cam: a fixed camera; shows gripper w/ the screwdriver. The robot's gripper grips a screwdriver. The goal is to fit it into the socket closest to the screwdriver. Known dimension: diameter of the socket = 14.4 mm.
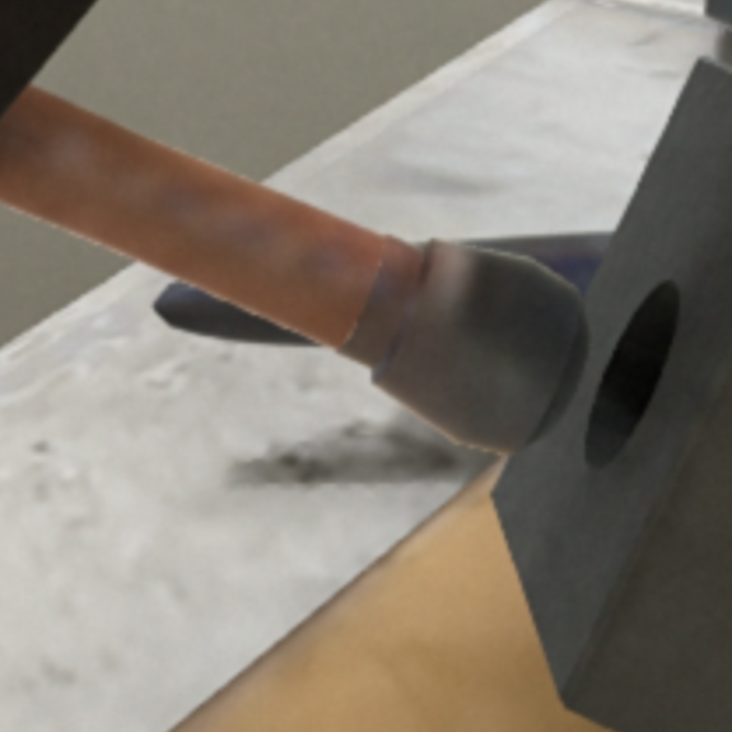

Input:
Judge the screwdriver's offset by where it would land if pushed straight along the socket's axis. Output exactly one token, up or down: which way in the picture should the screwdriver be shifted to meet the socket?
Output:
up
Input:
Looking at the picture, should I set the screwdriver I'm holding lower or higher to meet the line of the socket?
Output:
higher
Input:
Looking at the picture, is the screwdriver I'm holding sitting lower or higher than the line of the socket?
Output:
lower
